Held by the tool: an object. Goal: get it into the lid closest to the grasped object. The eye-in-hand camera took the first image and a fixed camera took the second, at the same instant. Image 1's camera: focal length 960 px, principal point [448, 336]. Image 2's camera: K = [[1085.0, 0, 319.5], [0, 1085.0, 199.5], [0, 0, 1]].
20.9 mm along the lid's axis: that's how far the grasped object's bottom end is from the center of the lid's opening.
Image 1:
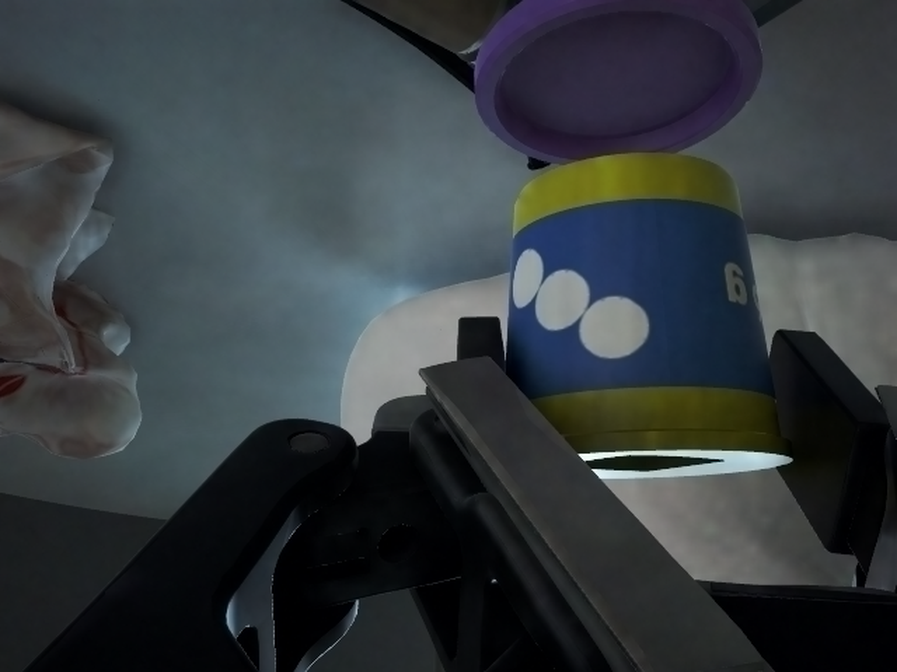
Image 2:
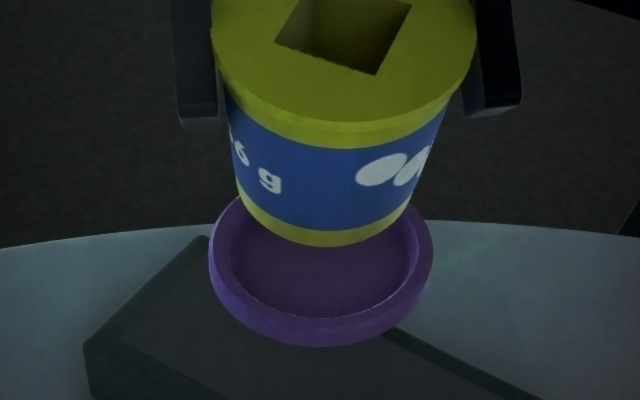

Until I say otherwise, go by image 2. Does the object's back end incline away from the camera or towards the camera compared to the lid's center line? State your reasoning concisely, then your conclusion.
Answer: Leading end at [325, 177]
30 mm back along its center line: [334, 80]
If it were straight, that would be at [329, 64]
The difference has a component of 14.5 px towards the camera
At about 3.17 px/mm, that's 14.5 / 3.17 = 4.6 mm
Its back end leans asin(4.6 / 30) = 9° that way, so its leading end points away from the camera
Answer: towards
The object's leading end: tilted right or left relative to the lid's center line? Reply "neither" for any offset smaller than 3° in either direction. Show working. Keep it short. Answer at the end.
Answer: Leading end at [325, 177]
30 mm back along its center line: [334, 80]
If it were straight, that would be at [329, 64]
The difference has a component of 5.1 px right
At about 5.19 px/mm, that's 5.1 / 5.19 = 1.0 mm
Its back end leans asin(1.0 / 30) = 2° that way, so its leading end points left
Answer: neither
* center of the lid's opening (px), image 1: [615, 93]
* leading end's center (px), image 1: [623, 195]
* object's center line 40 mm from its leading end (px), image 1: [635, 423]
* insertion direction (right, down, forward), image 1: [0.00, -0.93, 0.38]
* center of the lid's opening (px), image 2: [320, 242]
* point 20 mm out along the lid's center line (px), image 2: [323, 178]
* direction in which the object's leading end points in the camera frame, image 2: [-0.06, 0.60, 0.80]
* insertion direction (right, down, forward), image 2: [-0.03, 0.72, 0.70]
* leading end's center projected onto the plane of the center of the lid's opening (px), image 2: [322, 244]
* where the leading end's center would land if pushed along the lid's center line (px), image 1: [615, 95]
